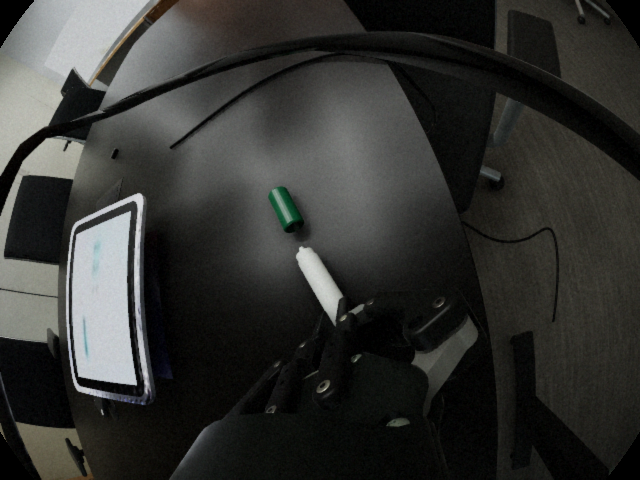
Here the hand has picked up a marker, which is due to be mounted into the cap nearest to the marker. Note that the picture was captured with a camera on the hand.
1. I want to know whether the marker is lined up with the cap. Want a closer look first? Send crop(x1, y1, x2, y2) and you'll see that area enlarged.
crop(250, 210, 360, 320)
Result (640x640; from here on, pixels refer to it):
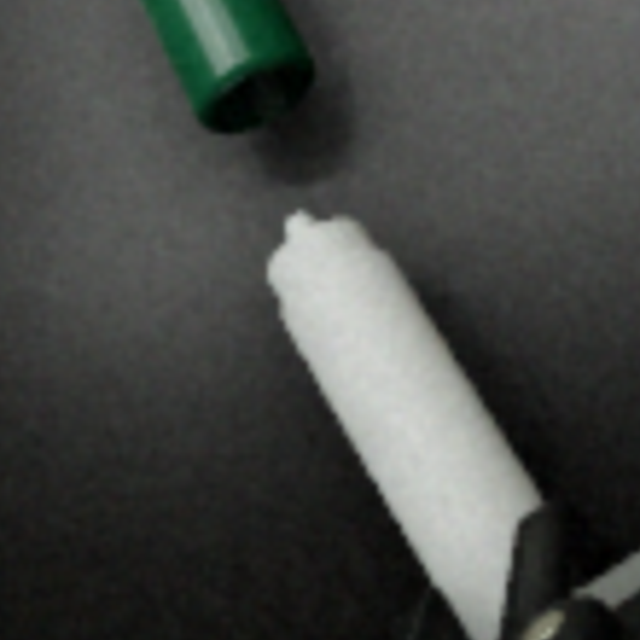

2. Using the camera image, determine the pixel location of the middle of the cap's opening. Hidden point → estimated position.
(260, 99)

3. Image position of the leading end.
(294, 216)

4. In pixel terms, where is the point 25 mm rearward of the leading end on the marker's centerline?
(378, 358)

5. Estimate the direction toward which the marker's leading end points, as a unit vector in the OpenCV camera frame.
[-0.48, -0.74, 0.48]

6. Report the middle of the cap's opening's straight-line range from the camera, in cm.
21.6 cm

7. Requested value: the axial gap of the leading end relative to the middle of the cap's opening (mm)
18.5

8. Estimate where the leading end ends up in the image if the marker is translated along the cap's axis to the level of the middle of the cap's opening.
(240, 110)

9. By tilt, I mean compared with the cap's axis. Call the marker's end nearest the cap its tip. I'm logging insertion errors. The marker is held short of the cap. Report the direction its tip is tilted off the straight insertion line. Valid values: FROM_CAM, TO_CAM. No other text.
FROM_CAM

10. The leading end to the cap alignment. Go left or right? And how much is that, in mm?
3.3 mm right

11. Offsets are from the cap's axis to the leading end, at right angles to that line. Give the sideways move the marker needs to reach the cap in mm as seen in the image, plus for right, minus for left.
+3.3 mm

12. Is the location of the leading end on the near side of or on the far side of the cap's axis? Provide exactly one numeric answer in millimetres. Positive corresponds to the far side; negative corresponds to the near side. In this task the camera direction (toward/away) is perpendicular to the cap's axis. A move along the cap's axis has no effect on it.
0.1

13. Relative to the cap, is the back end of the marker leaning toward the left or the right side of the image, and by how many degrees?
Toward the right side, 3 degrees

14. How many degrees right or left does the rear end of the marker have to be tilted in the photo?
3° left.
